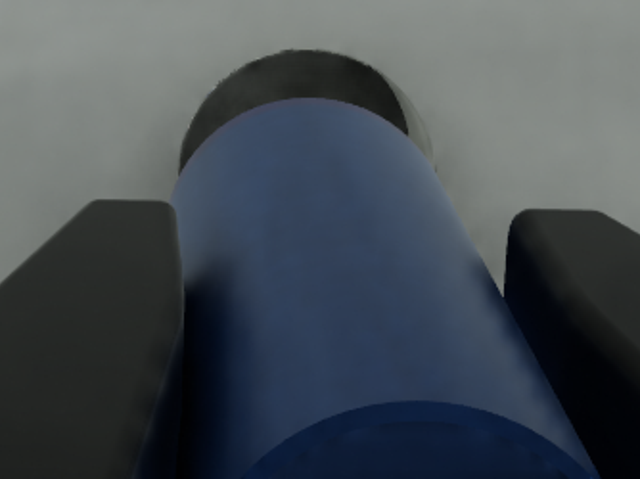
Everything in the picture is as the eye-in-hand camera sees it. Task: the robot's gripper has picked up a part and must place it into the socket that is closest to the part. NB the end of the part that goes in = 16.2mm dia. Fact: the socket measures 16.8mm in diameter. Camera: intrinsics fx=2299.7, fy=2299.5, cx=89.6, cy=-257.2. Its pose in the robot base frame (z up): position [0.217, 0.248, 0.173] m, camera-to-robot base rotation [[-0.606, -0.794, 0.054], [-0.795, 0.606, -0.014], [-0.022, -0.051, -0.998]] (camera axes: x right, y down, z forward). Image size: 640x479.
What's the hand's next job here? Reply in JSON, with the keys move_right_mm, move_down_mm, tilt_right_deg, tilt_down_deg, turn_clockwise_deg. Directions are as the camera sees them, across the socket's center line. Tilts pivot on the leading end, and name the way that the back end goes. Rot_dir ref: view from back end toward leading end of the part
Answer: {"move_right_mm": 1.6, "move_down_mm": -0.2, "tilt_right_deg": -1, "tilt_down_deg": -6, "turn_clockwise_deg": 0}
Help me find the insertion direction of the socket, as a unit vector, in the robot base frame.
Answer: [0.00, 0.00, -1.00]
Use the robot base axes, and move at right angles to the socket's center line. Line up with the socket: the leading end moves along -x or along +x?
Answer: -x
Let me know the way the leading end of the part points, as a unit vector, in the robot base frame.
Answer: [0.10, -0.05, -0.99]
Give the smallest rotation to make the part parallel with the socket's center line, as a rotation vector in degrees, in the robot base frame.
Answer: [3, 6, 0]
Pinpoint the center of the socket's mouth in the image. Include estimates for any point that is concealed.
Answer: (306, 179)
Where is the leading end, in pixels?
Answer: (307, 237)
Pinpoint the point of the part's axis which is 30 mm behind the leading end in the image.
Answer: (368, 427)
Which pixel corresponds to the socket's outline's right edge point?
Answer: (436, 179)
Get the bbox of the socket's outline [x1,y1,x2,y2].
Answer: [178, 50, 435, 308]
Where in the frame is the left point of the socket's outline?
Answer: (177, 178)
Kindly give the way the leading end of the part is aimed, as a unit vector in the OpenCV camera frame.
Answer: [0.01, -0.06, 1.00]
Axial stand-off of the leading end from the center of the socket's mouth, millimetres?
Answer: Can't tell exactly from nearly end-on: roughly 19 to 35 mm. A side view would help.
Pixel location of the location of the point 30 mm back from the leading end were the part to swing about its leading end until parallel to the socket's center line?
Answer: (357, 350)
